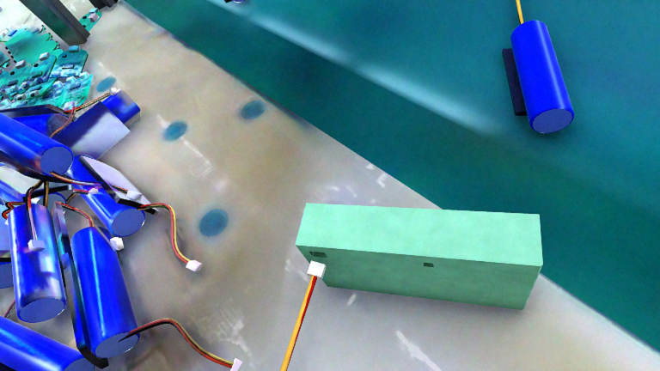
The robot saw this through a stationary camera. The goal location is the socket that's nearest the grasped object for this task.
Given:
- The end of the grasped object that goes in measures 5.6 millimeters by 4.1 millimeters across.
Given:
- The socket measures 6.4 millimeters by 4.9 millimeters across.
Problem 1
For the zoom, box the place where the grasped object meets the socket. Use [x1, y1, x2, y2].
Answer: [230, 230, 370, 370]
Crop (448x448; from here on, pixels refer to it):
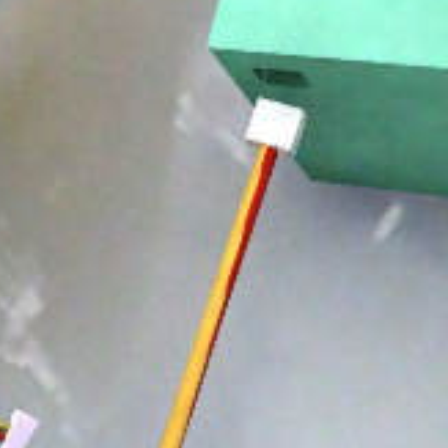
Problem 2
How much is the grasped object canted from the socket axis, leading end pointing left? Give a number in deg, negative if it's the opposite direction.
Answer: -6
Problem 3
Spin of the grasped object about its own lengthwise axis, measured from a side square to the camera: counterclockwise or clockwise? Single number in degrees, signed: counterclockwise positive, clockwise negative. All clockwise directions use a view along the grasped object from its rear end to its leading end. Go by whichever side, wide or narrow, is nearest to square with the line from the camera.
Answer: 14
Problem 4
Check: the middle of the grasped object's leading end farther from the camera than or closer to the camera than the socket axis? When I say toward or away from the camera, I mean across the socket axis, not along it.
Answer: Farther
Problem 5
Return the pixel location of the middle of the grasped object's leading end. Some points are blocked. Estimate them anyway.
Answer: (283, 107)
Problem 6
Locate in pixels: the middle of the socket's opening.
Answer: (281, 78)
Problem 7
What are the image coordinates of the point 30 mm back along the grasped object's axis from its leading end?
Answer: (191, 363)
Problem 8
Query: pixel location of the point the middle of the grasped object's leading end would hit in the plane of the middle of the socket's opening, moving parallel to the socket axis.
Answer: (288, 88)
